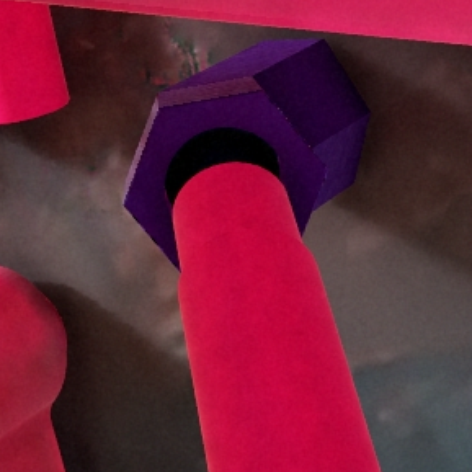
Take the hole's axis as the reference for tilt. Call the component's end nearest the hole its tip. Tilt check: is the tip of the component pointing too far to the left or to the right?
left
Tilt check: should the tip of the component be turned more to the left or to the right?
right
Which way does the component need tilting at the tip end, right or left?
Right
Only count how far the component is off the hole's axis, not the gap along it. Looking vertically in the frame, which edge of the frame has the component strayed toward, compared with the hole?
The bottom edge
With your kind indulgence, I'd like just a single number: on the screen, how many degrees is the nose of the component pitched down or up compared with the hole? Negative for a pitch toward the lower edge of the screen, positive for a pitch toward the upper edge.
+25°
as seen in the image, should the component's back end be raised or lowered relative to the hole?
it should be raised.
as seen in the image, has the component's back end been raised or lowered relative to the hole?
it's been lowered.
